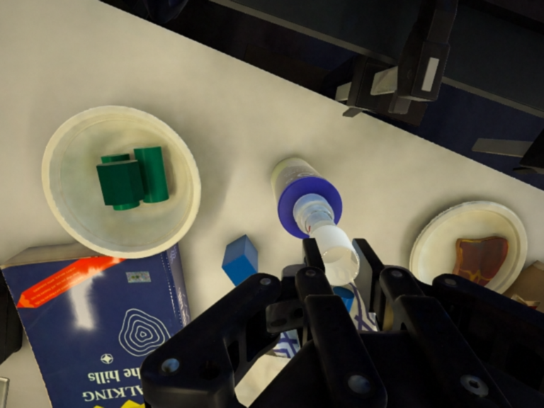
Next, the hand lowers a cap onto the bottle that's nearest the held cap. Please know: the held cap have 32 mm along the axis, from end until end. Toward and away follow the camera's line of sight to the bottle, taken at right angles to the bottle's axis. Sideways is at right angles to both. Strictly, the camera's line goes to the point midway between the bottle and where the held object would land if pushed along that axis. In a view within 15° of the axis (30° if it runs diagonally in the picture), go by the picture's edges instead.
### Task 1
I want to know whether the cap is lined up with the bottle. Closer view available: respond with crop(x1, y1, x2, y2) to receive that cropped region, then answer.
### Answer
crop(280, 200, 380, 300)
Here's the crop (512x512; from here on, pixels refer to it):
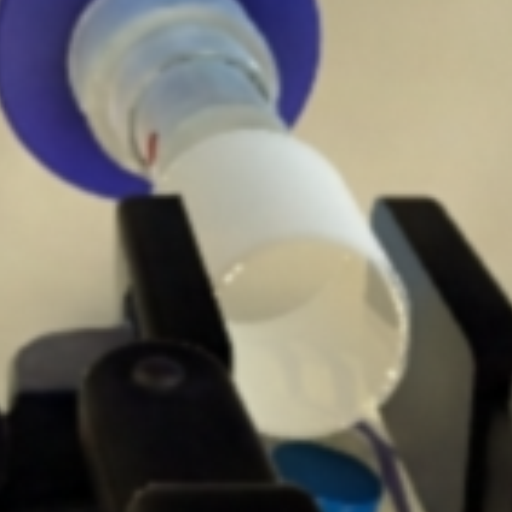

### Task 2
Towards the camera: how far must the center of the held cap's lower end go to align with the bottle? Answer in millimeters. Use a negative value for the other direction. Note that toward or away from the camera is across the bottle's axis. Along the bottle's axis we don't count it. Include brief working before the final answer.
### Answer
Leading end at (248, 230), bottle at (228, 169)
Gap along the axis ≈ 8.6 mm
Pushed straight on, it lands at (232, 203)
Its miss has a component of 31.5 px away from the camera
Scale that way ≈ 7.59 px/mm
Offset = 31.5 / 7.59 = 4.2 mm
Answer: 4.2

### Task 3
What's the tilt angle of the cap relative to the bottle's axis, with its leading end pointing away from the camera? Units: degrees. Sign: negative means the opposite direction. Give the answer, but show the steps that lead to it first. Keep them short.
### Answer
Leading end at (248, 230)
30 mm back along its center line: (300, 333)
If it were straight, that would be at (314, 351)
The difference has a component of 22.0 px towards the camera
At about 9.13 px/mm, that's 22.0 / 9.13 = 2.4 mm
Its back end leans asin(2.4 / 30) = 5° that way, so its leading end points away from the camera
Answer: 5
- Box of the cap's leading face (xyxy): [143, 130, 353, 329]
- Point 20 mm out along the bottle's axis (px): (266, 235)
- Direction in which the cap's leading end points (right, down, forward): [0.01, -0.20, 0.98]
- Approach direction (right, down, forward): [-0.04, -0.27, 0.96]
